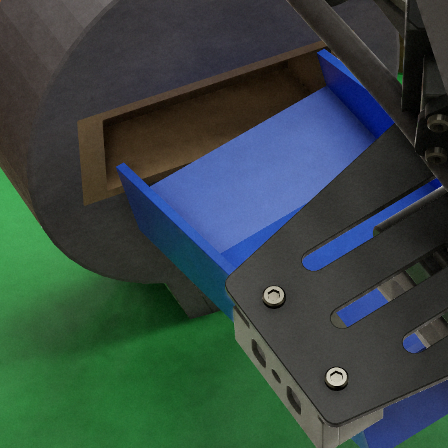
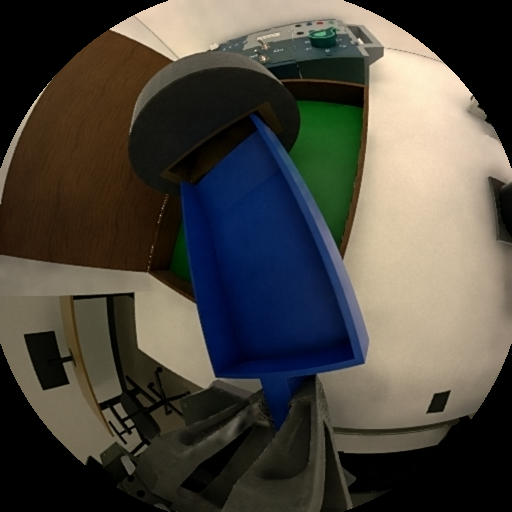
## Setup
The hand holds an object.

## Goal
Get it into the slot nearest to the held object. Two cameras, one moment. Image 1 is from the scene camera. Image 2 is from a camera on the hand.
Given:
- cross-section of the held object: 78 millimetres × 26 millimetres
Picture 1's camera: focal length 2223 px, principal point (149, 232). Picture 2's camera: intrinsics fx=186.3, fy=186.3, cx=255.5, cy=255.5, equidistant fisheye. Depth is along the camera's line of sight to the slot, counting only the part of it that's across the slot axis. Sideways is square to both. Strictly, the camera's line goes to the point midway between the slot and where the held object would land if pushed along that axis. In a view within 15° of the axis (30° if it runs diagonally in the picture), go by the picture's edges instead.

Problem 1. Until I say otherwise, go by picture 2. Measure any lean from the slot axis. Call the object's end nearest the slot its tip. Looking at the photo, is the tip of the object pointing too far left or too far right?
It's pointing too far right.
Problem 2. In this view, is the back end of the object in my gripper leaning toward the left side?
Yes
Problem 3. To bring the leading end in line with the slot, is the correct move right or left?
left
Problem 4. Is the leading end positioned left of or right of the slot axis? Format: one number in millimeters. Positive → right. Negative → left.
1.9
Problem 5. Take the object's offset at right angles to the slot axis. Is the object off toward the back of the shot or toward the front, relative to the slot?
Toward the back
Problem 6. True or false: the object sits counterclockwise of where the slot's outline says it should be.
True.
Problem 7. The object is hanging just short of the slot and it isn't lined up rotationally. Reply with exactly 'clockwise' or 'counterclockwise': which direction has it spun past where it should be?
counterclockwise
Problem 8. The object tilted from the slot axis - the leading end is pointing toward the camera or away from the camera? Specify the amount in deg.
away, 9.4°
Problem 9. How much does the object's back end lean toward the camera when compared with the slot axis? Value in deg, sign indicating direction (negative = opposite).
9.4
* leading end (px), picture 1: (231, 138)
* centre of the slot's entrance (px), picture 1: (219, 117)
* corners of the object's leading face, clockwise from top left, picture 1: (115, 166), (324, 48), (343, 112), (139, 229)
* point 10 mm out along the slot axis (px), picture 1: (234, 134)
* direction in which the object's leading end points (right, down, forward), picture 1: [-0.45, -0.44, 0.77]
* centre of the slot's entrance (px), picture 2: (218, 149)
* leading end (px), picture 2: (224, 157)
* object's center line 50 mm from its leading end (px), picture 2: (239, 208)
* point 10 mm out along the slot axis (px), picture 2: (221, 158)
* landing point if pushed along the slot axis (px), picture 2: (222, 151)
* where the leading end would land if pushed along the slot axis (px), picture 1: (221, 126)
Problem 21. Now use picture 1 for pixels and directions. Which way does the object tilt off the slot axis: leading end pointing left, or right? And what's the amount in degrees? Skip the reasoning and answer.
left, 6.2°
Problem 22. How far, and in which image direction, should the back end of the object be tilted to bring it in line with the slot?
6.2° to the left
